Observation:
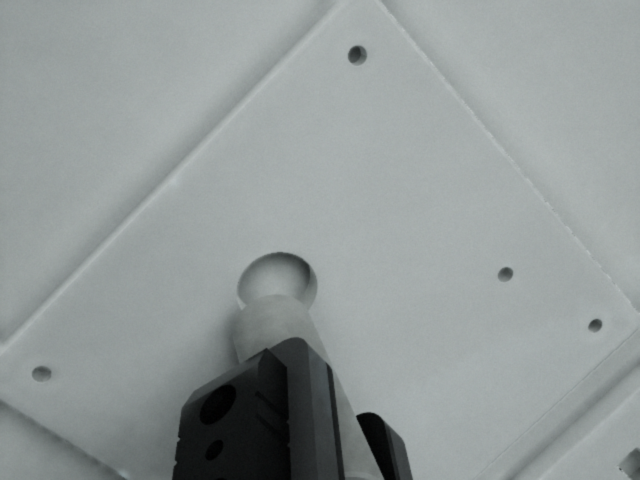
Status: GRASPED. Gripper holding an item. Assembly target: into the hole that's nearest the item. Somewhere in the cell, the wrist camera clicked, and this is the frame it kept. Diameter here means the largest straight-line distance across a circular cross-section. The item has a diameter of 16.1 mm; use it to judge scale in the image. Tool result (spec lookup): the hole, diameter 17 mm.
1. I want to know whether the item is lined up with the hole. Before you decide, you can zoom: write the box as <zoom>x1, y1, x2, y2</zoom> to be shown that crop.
<zoom>160, 180, 350, 370</zoom>
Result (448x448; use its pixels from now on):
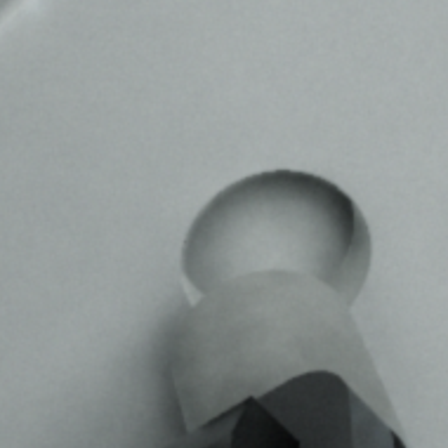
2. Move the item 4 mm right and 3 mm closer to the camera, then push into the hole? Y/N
No. Swing the item's tail end 6 degrees closer to the camera, pivoting on its leading end. Then make that move, and push it straight in.
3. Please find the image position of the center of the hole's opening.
(277, 261)
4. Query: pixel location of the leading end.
(263, 348)
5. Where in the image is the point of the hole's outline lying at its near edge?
(247, 178)
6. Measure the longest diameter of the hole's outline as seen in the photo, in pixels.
192 px
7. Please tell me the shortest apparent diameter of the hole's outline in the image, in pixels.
169 px
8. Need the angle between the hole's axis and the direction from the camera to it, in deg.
27 degrees
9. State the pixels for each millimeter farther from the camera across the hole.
9.9
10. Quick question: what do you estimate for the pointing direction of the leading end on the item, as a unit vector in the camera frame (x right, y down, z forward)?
[-0.25, -0.43, 0.87]
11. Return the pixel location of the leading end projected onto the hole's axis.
(294, 304)
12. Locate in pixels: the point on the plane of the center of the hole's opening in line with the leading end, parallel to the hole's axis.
(248, 303)
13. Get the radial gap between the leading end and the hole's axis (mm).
5 mm
